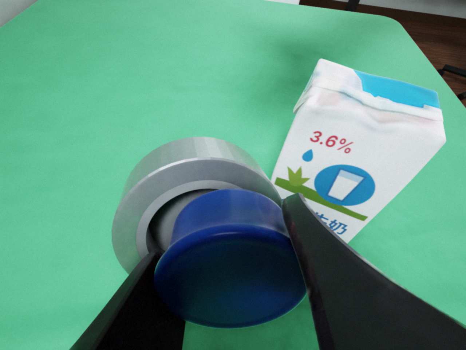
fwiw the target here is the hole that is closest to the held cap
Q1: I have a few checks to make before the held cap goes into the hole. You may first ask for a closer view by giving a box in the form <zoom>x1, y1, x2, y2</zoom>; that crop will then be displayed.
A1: <zoom>90, 70, 340, 320</zoom>
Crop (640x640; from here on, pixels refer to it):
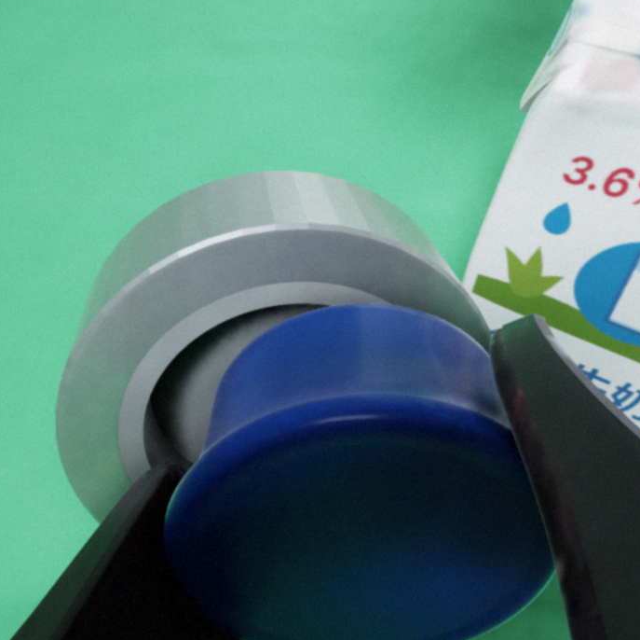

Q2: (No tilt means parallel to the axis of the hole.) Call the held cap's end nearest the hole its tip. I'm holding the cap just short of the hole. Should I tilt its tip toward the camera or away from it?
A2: Away from the camera.

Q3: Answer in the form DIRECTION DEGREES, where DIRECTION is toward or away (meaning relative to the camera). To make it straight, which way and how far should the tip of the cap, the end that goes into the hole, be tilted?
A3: away 5

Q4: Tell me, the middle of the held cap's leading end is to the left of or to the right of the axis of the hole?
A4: Right

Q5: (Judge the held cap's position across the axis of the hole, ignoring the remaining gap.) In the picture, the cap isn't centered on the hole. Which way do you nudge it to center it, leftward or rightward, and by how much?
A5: Leftward, 10.4 mm

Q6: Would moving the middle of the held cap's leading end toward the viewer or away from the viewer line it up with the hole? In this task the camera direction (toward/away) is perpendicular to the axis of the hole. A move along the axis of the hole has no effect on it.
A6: Away

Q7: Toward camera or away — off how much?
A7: 4.5 mm toward the camera.

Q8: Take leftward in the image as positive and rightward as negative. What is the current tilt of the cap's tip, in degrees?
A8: -10°

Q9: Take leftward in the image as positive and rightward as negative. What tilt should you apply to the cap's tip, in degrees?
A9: 10°

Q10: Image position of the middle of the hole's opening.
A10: [292, 428]

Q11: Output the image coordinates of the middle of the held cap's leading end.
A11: [361, 418]

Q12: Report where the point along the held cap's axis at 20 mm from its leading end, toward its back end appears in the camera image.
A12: [367, 538]

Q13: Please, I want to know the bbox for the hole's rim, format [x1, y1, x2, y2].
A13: [144, 304, 429, 533]

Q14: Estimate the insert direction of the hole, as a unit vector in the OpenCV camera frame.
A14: [-0.20, -0.44, 0.87]

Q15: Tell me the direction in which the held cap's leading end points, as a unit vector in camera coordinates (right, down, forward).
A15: [-0.04, -0.55, 0.84]

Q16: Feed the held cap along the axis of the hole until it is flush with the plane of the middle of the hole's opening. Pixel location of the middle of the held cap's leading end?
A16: [352, 389]

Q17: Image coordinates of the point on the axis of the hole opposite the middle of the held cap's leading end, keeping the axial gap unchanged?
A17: [297, 459]

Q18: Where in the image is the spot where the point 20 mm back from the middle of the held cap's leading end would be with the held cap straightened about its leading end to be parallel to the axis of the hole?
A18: [393, 523]

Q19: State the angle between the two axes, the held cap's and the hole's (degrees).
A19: 11°
